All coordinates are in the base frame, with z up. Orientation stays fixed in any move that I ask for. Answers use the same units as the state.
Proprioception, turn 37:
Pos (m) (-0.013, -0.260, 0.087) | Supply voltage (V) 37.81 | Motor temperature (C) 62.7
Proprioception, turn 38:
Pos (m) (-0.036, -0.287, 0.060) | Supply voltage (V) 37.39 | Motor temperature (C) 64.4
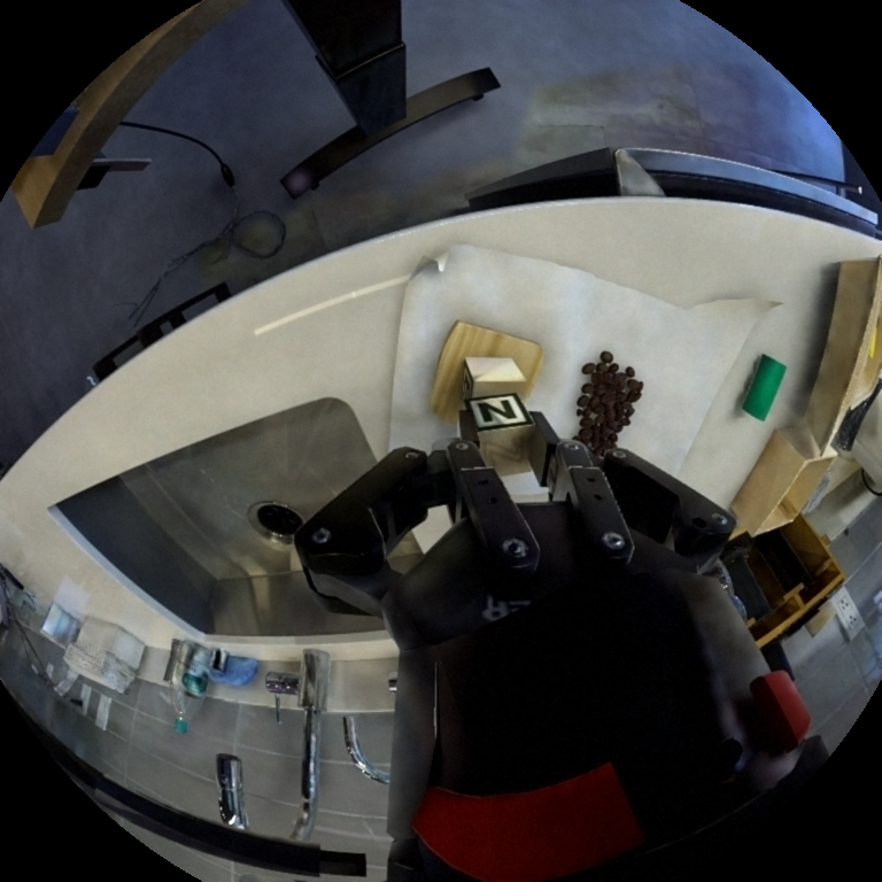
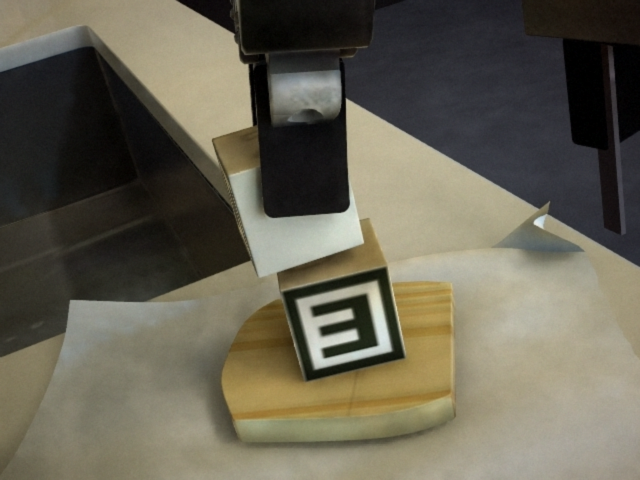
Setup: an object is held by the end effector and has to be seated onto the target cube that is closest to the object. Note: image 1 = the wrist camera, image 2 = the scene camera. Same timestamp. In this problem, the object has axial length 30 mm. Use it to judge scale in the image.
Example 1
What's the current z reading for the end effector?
0.060 m
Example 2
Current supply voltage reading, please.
37.39 V
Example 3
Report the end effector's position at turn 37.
(-0.013, -0.260, 0.087)
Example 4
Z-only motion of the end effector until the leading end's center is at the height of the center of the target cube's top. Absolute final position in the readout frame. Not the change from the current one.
(-0.036, -0.287, 0.056)
